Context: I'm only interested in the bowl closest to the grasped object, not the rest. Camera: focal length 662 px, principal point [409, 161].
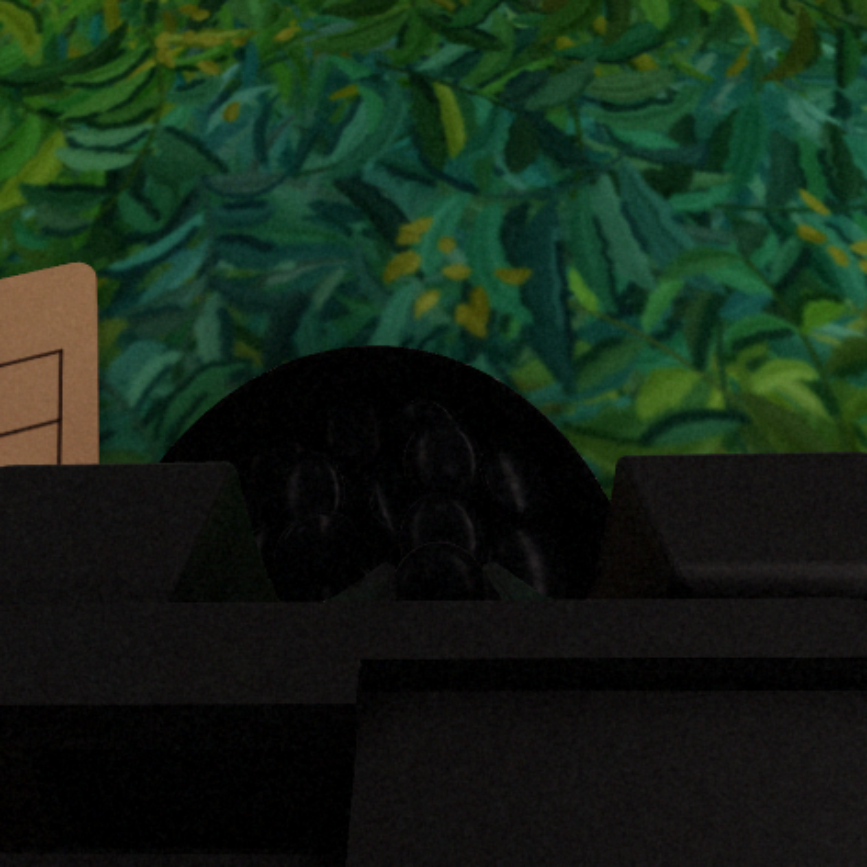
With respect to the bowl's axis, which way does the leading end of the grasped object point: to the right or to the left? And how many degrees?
Hard to tell from this view: somewhere between 8.0 degrees left and 42.0 degrees right. A closer look or another angle would help.
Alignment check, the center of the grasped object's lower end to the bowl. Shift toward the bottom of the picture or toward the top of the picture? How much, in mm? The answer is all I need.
5.5 mm down
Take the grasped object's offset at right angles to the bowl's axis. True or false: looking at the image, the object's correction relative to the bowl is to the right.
False
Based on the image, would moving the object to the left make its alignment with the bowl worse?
No
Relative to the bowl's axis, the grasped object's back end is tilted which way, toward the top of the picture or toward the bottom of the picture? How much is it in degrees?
Hard to tell from this view: probably between 22.0 degrees up and 28.0 degrees down. I'd look again from closer, or from another side.
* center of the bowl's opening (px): [367, 627]
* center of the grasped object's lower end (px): [440, 601]
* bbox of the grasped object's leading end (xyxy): [389, 542, 491, 664]
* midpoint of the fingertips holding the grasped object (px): [437, 581]
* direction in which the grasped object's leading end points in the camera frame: [0.05, 0.50, 0.86]
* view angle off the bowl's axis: 4.5 degrees
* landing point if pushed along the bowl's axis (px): [437, 598]
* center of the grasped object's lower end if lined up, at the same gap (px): [362, 632]
